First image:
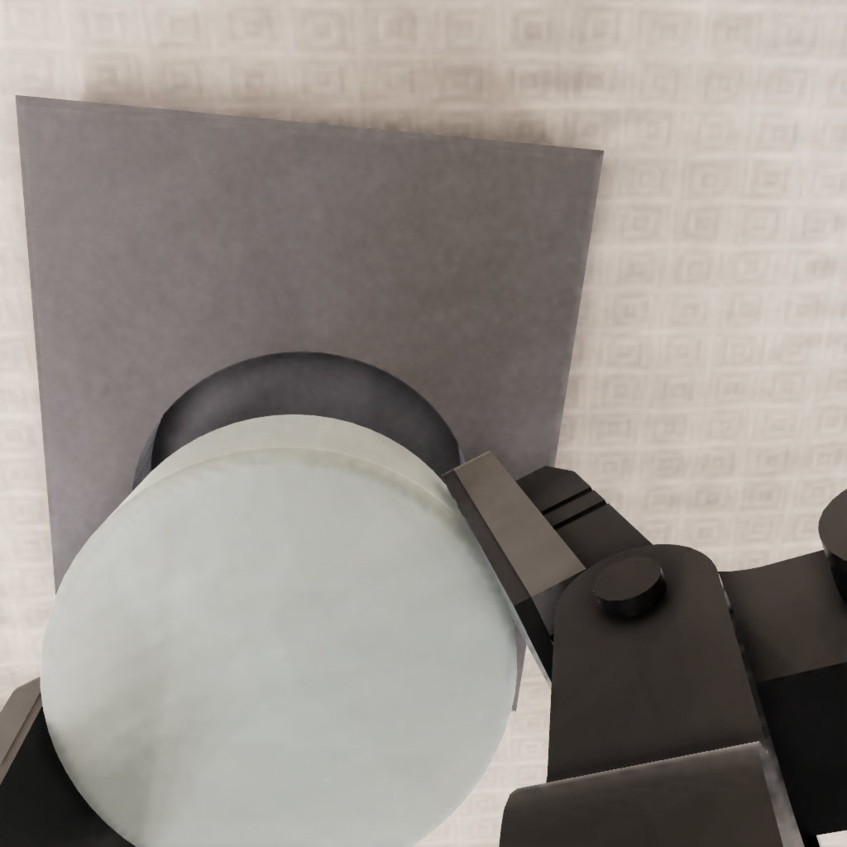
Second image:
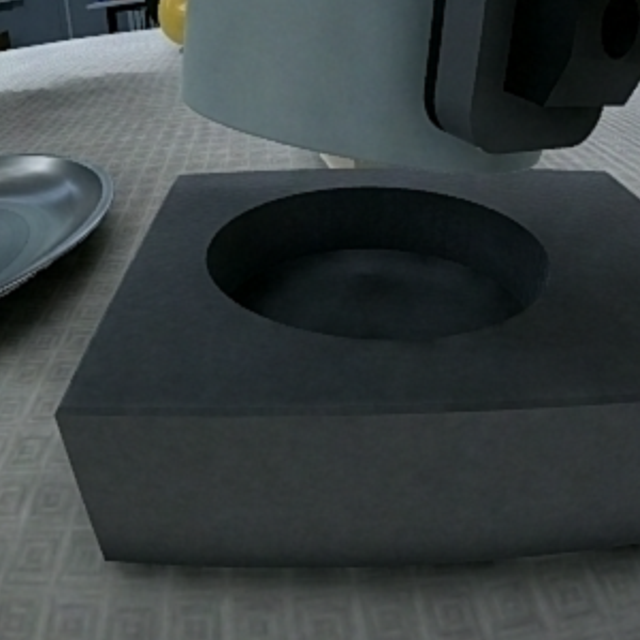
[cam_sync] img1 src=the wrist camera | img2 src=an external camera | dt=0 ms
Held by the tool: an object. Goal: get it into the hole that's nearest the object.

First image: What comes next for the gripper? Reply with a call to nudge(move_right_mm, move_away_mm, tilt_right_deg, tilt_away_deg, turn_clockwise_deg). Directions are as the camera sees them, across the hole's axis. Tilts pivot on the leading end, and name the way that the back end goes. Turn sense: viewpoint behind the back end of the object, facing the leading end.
nudge(0.2, -2.6, 0, 10, 0)
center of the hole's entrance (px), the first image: (305, 514)
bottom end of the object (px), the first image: (295, 601)
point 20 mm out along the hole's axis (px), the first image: (299, 581)
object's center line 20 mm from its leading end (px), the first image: (287, 673)
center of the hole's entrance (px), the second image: (378, 244)
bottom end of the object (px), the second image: (362, 111)
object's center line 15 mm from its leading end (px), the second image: (378, 9)
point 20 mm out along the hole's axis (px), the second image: (380, 118)
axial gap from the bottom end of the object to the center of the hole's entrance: 20.9 mm
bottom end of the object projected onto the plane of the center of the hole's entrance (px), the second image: (362, 243)
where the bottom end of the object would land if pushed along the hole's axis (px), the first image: (302, 528)
